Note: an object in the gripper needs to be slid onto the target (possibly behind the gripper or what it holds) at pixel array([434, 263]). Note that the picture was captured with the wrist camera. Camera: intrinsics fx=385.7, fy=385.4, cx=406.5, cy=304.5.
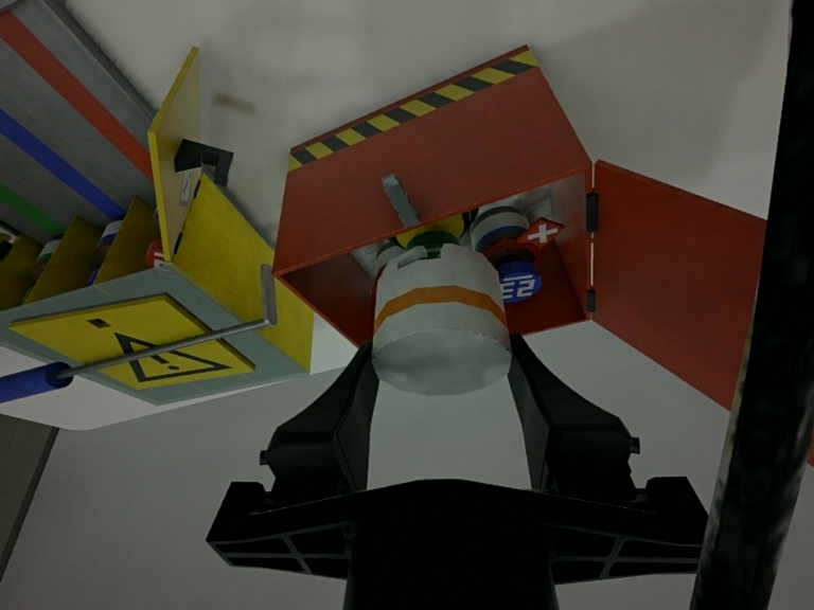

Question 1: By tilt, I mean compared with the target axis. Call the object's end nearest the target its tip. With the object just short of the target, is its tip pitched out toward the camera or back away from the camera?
Back away from the camera
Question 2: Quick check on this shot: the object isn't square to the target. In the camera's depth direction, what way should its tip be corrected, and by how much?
Toward the camera, 3.9°
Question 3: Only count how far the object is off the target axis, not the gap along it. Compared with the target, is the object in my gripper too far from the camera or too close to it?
It's too close to the camera.
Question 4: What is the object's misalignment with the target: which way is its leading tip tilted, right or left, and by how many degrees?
Right, 4.4 degrees
